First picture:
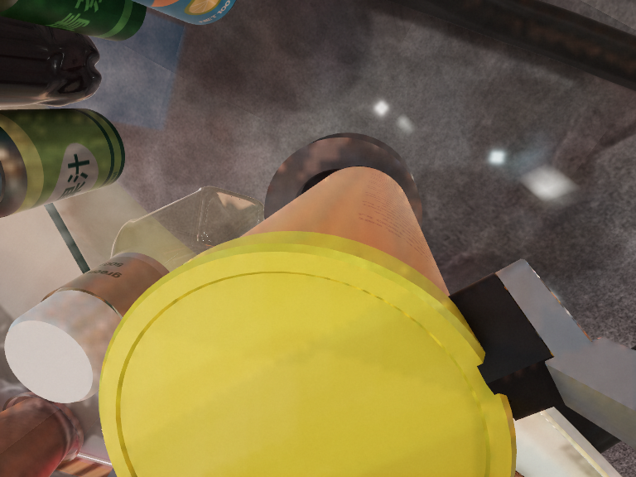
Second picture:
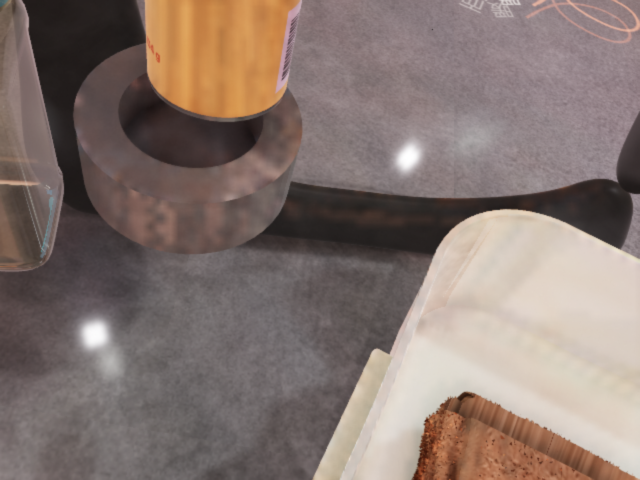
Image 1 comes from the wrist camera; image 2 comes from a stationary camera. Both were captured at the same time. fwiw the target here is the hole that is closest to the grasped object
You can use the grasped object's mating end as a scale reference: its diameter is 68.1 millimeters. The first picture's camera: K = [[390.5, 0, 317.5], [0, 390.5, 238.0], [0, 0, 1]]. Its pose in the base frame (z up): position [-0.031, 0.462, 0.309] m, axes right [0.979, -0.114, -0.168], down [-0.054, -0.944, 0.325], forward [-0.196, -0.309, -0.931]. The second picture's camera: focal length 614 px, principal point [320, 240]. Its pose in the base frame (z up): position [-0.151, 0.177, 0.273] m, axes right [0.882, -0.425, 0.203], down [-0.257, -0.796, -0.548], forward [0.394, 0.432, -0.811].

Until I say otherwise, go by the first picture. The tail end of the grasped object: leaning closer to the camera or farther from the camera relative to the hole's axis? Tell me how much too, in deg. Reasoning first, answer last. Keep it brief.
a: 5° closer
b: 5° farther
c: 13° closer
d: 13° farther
If it were straight, the grasped object would be seen about 17° from end-on
It's seen about 12° from end-on
Its tail end leans 17 - 12 = 5° closer to the camera, so its leading end points farther from the camera
=> a
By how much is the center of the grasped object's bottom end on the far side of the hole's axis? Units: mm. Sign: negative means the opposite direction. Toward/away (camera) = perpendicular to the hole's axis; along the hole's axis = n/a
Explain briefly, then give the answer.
The first picture: leading end at [358, 218], hole at [340, 219]
The second picture: leading end at [218, 76], hole at [192, 113]
Let g be the gap along the axis, d the offset away from the first picture's camera, and s the offset to the right in the first picture
s ≈ 11.2 mm
In the first picture it looks -4.8 mm out along the axis: 0.3 g + 0.95 d - 0.06 s = -4.8
In the second picture it looks 18.9 mm out along the axis: 0.7 g - 0.71 d - 0.02 s = 18.9
Solving: g = 17.4 mm, d = -9.8 mm
=> -9.8
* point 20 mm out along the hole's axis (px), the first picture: [337, 227]
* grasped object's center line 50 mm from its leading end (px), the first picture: [352, 236]
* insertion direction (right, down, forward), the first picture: [0.17, -0.32, 0.93]
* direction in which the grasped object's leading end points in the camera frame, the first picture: [0.16, -0.24, 0.96]
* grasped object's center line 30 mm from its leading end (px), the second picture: [222, 22]
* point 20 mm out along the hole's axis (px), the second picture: [194, 83]
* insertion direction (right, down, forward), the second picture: [-0.20, 0.55, 0.81]
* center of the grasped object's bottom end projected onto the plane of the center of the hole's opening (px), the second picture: [216, 101]
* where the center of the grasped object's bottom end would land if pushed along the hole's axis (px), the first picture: [359, 211]
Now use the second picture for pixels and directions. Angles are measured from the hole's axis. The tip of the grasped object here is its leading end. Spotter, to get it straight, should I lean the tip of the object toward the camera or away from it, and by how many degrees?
Away from the camera, 5°
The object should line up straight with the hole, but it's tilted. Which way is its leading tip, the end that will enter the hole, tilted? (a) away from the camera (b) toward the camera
b
